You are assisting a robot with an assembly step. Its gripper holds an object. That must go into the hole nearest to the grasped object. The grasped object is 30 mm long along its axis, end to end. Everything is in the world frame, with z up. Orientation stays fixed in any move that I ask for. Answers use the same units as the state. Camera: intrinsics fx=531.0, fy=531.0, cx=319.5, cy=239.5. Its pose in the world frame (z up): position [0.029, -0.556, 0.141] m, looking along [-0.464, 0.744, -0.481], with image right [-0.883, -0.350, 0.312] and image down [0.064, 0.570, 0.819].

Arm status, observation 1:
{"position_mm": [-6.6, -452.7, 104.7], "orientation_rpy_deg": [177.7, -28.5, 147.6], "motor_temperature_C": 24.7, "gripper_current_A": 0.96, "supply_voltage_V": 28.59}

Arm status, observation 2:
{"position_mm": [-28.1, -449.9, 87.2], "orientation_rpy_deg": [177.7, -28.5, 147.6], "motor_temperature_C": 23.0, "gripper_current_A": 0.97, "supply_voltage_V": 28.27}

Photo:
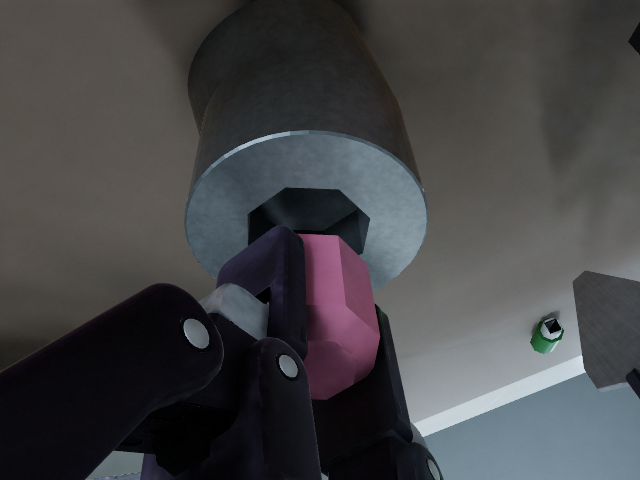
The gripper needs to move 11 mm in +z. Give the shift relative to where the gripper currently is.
[0.0, 0.0, 11.0]
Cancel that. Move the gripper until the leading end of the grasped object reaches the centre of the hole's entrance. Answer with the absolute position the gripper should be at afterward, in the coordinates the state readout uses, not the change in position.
[-31.4, -451.1, 74.4]
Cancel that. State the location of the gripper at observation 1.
[-6.6, -452.7, 104.7]
